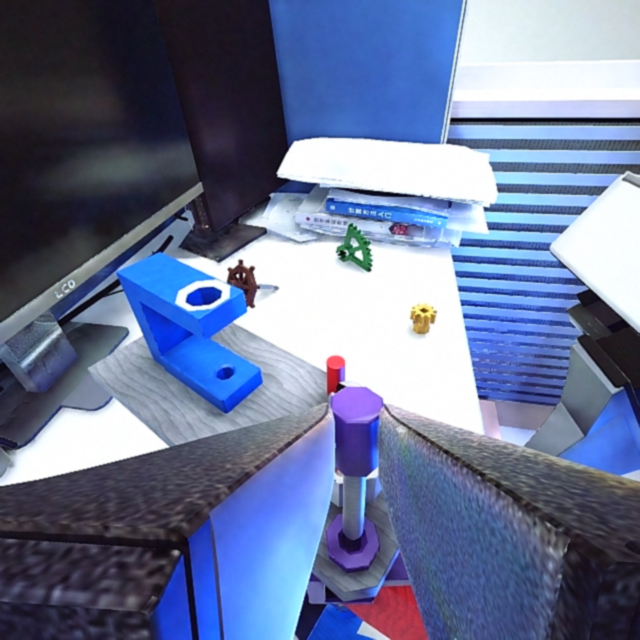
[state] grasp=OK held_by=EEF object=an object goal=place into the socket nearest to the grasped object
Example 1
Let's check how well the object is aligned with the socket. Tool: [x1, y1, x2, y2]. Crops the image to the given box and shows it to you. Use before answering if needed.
[320, 480, 420, 580]
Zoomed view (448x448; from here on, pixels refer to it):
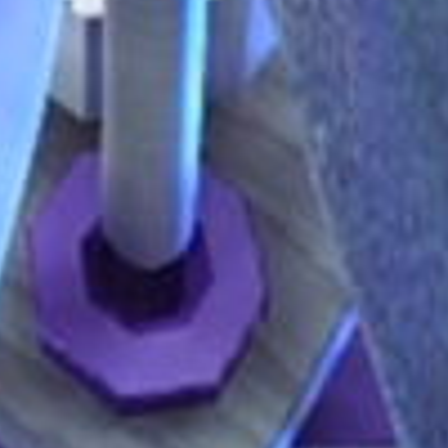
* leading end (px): (146, 244)
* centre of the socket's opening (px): (146, 262)
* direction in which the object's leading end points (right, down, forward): [0.03, 0.85, 0.53]
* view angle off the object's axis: 28°
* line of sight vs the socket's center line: 21°
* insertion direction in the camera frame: [0.03, 0.78, 0.62]
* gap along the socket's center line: 1.9 mm
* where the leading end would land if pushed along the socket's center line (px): (145, 254)
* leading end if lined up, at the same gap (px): (146, 251)
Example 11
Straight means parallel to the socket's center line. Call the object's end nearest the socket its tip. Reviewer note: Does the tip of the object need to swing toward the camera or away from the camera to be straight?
The tip needs to swing 7° away from the camera.
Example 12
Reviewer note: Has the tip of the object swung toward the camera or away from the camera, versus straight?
The tip has swung 7° toward the camera.
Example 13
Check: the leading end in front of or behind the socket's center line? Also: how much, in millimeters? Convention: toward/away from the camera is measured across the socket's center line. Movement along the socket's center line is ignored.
behind, 0.5 mm
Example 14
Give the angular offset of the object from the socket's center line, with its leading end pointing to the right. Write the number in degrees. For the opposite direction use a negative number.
1
